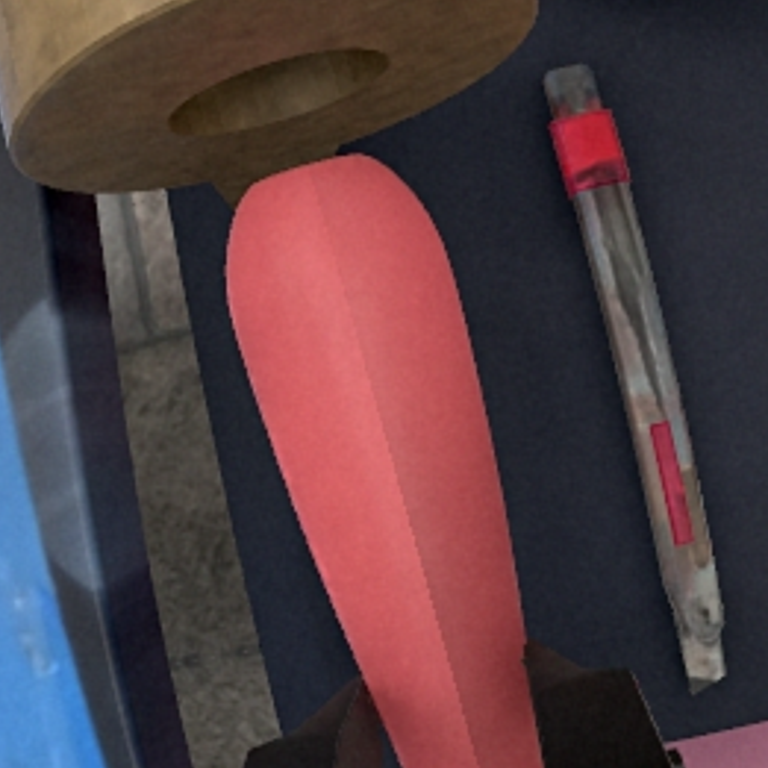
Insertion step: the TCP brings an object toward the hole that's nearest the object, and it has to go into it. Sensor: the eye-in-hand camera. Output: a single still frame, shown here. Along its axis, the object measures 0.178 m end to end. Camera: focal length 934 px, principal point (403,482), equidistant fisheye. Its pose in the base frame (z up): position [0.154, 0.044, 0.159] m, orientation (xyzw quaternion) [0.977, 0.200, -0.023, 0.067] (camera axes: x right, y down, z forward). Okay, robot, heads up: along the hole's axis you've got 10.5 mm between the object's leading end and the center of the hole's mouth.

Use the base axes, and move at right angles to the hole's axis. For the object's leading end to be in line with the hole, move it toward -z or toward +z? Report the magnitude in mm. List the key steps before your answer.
Move to the right ≈ -0.4 mm, along [0.76, 0.64, -0.11]
Move away from the viewer ≈ -4.7 mm, along [-0.08, -0.07, -0.99]
z: -0.4 × -0.11 + -4.7 × -0.99 = 4.7 mm
Final answer: +z, 4.7 mm
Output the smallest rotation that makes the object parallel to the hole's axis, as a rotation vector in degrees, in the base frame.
[-4, -3, 1]
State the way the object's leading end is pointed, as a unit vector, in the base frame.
[-0.63, 0.77, 0.08]
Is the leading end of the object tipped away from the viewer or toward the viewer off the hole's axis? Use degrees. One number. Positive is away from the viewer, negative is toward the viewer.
-5
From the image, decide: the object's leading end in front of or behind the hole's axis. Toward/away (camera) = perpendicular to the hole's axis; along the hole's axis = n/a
behind
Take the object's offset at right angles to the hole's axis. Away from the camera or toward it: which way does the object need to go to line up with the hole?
toward
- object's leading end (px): (304,169)
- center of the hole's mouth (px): (278,93)
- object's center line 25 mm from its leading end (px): (356,339)
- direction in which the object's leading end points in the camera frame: [-0.29, -0.94, -0.18]
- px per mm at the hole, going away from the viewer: 2.4
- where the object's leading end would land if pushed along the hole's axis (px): (284,102)
